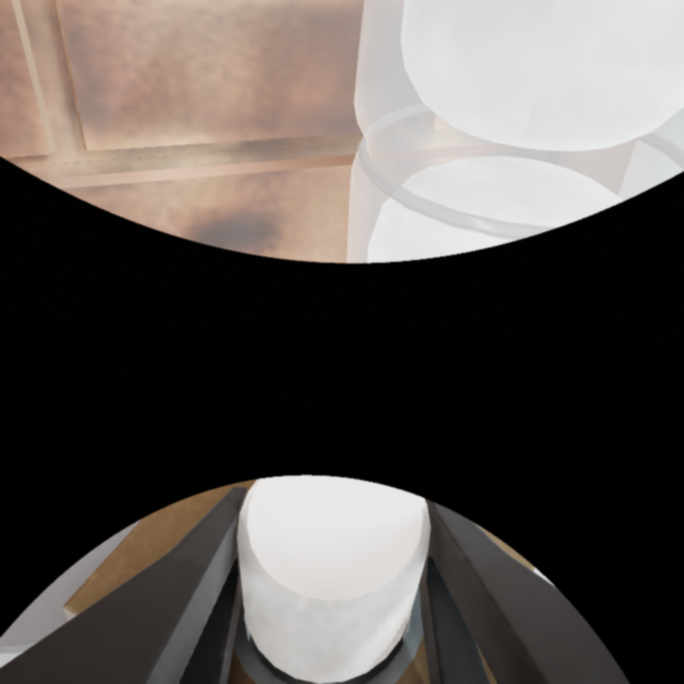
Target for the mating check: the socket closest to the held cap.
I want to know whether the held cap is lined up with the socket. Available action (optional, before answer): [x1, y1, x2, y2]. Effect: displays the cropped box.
[200, 394, 490, 684]
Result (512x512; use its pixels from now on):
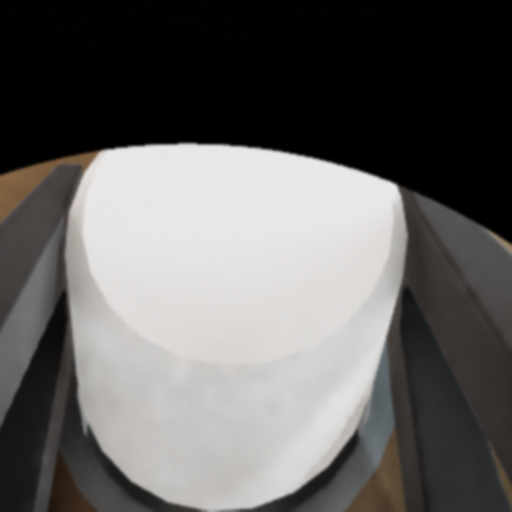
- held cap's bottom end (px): (227, 344)
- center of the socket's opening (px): (227, 364)
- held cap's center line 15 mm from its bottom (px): (232, 281)
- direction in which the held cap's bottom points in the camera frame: [-0.05, 0.75, 0.66]
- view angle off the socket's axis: 30°
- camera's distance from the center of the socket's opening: 14.7 cm
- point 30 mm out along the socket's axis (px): (236, 215)
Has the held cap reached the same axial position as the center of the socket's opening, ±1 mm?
no
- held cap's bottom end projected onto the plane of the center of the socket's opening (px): (226, 366)
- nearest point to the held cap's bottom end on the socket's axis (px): (228, 342)
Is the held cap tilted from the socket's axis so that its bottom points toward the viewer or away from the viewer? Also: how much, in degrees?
4° away
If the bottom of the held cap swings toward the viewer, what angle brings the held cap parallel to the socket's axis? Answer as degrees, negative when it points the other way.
4
